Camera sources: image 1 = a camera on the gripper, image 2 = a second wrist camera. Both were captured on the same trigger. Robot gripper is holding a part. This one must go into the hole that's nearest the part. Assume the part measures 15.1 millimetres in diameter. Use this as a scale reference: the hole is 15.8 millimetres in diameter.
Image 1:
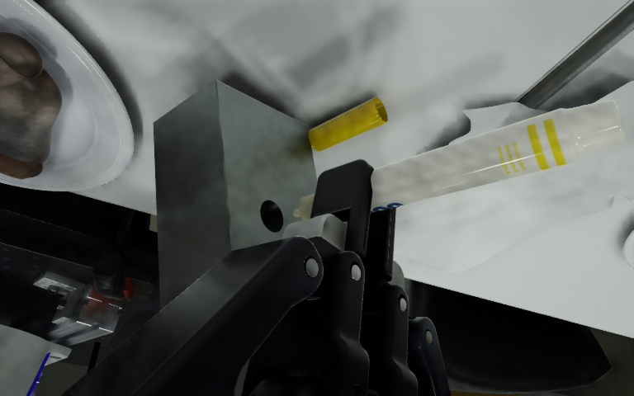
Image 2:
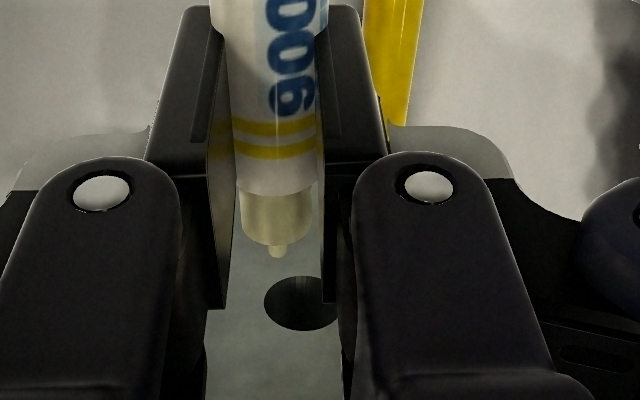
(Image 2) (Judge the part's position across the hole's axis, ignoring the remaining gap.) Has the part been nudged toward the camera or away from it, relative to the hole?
Toward it
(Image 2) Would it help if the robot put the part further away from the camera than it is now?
Yes
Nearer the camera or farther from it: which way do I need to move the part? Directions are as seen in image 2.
Farther from it.
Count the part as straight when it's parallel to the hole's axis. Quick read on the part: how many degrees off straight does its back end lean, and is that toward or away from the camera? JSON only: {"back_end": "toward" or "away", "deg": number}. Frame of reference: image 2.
{"back_end": "toward", "deg": 5}
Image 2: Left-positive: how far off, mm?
4.9 mm
